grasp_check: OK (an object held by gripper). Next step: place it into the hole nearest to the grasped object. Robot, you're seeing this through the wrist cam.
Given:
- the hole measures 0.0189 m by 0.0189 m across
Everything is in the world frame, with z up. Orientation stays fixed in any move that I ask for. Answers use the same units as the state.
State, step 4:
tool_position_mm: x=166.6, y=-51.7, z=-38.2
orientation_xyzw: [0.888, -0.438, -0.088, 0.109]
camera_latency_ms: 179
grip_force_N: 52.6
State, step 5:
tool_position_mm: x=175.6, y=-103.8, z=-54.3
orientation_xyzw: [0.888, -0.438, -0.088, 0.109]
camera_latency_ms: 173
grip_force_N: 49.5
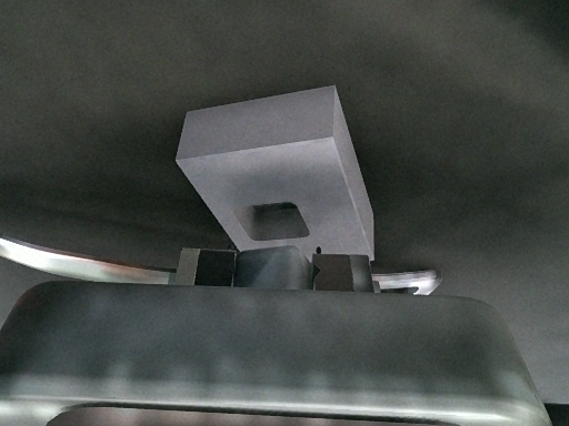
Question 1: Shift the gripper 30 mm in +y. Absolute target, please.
x=175.6, y=-73.8, z=-54.3

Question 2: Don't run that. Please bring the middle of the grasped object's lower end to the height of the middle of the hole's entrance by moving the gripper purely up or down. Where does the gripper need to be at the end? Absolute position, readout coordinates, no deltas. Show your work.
Now at x=175.6, y=-103.8, z=-54.3
Move by x=0.0, y=0.0, z=-10.8
x: 175.6 + 0.0 = 175.6
y: -103.8 + 0.0 = -103.8
z: -54.3 - 10.8 = -65.1
Answer: x=175.6, y=-103.8, z=-65.1

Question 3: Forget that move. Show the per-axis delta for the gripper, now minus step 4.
x=9.0, y=-52.1, z=-16.1
